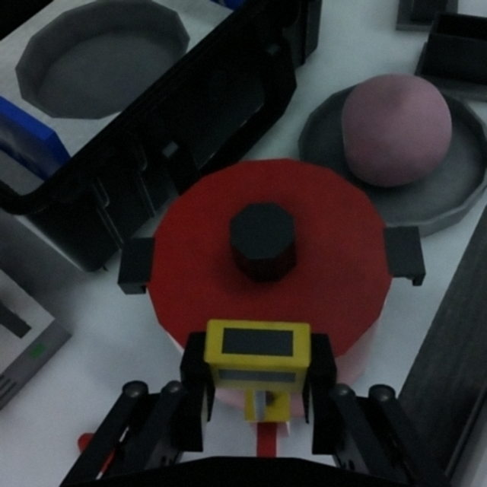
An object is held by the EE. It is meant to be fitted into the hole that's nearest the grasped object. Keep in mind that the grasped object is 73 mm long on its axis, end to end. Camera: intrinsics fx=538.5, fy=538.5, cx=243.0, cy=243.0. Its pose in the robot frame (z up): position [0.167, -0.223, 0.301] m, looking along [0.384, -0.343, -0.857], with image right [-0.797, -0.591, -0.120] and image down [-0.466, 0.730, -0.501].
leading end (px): [260, 419]
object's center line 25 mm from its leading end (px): [259, 398]
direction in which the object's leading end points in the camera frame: [0.04, 0.57, 0.82]

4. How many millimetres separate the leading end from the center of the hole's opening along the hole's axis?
Hard to tell from nearly end-on: probably 0 to 16 mm. A side view would settle it.
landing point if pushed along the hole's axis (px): [260, 420]

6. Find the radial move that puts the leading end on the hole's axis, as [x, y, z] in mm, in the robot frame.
[3.2, -8.9, 0.0]

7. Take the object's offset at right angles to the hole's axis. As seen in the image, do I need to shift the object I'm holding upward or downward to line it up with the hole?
upward

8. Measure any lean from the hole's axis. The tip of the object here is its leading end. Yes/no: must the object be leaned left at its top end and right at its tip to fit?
yes

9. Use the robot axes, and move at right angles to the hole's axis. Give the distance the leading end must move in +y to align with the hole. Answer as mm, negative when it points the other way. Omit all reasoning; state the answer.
-8.9

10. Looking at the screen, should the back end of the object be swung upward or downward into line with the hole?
downward
